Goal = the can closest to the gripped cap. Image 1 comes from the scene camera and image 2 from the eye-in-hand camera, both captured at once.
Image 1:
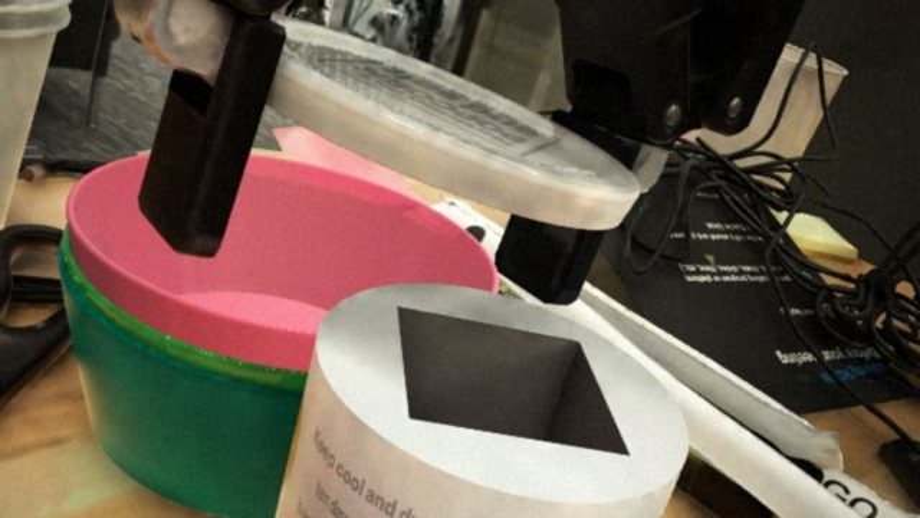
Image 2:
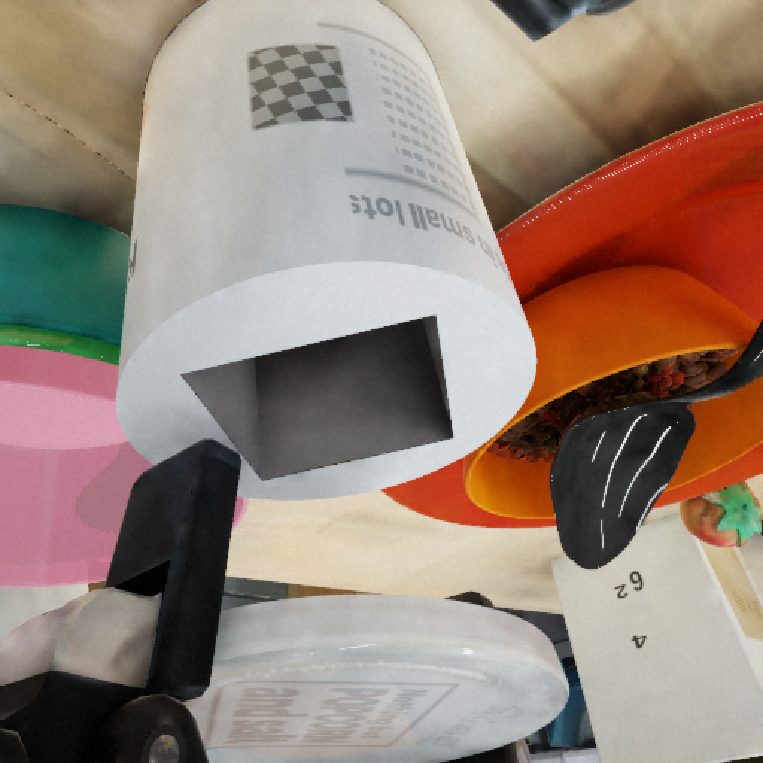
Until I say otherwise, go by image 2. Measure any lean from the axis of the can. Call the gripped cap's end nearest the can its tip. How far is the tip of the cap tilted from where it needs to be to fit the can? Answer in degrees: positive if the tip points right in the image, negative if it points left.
+5°

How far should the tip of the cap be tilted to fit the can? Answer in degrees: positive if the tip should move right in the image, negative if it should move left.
-5°

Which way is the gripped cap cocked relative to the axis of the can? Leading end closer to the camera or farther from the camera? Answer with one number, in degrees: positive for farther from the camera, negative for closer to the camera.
7

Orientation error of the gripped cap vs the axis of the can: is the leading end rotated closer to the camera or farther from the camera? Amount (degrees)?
7° farther

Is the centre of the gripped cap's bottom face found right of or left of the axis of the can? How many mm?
5.5 mm left

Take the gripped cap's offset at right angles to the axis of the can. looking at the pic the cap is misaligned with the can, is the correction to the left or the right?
to the right

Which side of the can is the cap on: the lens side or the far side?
the far side

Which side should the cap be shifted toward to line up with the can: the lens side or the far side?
the lens side
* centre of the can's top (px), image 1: (505, 375)
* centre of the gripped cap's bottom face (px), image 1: (427, 133)
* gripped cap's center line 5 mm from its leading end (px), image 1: (437, 108)
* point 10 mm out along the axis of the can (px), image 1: (520, 330)
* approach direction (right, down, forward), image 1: [-0.27, 0.89, 0.38]
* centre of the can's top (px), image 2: (336, 410)
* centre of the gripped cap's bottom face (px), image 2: (339, 682)
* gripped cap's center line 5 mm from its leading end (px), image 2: (340, 713)
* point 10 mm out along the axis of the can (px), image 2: (343, 459)
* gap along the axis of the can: 40.4 mm
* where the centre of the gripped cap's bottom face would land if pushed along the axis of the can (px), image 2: (316, 481)
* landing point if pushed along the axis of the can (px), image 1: (374, 325)

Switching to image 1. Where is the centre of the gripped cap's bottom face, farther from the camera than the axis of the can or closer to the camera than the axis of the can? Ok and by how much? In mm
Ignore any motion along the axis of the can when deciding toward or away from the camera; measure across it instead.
3.9 mm farther
